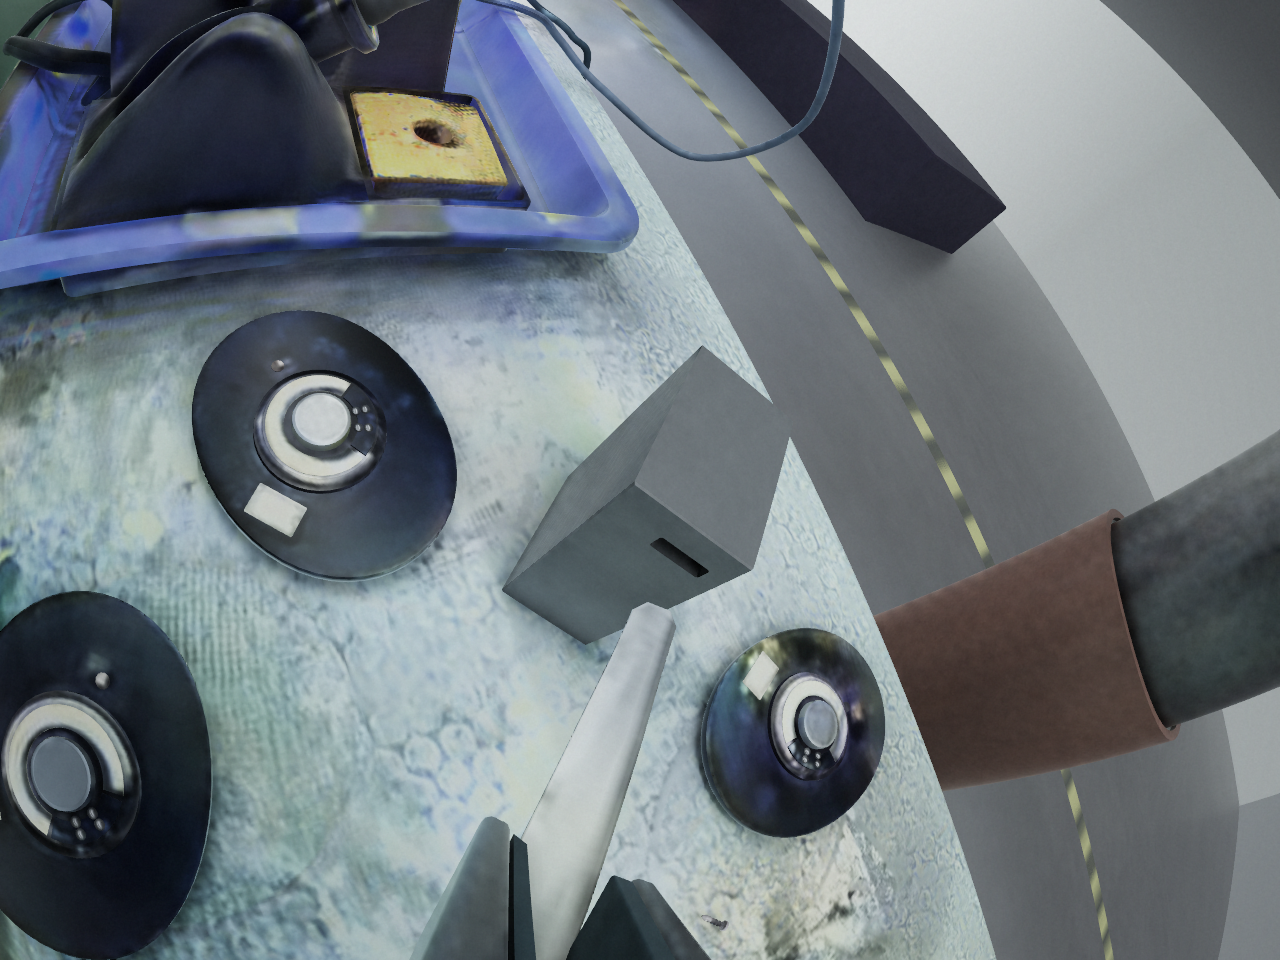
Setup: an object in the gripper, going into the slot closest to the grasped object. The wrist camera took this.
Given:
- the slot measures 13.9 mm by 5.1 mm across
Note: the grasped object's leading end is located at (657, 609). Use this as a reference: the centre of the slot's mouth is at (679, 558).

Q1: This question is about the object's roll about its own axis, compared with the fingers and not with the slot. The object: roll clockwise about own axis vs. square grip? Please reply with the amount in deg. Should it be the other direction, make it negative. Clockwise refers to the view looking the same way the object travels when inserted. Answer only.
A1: -10
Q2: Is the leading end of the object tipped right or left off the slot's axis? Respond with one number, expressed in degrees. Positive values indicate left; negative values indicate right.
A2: 1
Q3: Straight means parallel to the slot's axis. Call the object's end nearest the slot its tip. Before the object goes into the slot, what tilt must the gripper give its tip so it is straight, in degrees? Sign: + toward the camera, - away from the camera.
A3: +12°
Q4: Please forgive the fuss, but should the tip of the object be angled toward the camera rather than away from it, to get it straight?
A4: Yes
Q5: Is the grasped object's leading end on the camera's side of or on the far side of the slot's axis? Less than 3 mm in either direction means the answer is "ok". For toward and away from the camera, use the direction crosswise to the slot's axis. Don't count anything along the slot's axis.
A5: ok
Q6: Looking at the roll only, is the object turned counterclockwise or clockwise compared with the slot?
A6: Counterclockwise
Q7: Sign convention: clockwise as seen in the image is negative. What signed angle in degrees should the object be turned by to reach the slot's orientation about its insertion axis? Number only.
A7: -23
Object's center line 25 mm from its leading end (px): (619, 709)
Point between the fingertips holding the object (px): (539, 916)
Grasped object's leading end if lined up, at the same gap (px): (657, 613)
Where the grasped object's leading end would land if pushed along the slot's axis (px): (679, 553)
